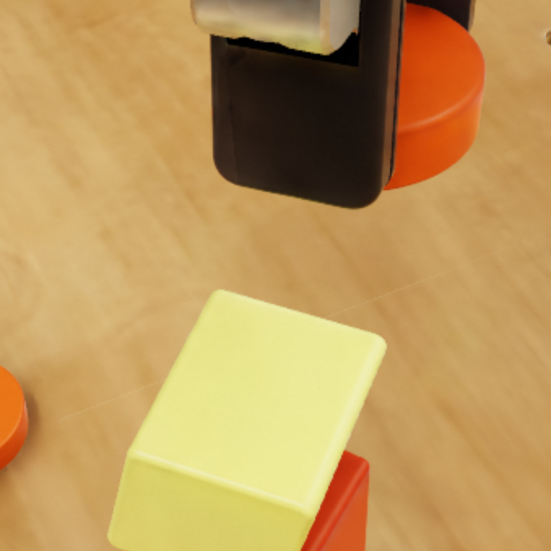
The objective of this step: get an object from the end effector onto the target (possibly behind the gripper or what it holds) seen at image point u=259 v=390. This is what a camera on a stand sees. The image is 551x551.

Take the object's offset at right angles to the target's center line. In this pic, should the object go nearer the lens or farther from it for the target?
Nearer
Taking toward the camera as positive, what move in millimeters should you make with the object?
19 mm
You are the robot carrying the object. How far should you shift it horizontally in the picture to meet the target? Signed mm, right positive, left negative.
-11 mm
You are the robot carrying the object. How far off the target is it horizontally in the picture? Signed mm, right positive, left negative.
+11 mm
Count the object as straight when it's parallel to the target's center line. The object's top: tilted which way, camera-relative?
Away from the camera.
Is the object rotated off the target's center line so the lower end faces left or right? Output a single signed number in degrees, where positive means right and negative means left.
-1
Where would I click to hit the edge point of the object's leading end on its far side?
(342, 49)
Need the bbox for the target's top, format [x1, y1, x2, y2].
[124, 283, 386, 511]
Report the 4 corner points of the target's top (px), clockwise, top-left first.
(214, 283), (386, 332), (310, 511), (124, 451)
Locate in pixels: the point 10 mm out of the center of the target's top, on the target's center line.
(259, 346)
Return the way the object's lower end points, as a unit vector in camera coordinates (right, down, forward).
[0.00, 0.78, 0.63]
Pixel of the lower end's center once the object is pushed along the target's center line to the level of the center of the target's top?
(335, 296)
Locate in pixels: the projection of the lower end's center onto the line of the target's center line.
(258, 214)
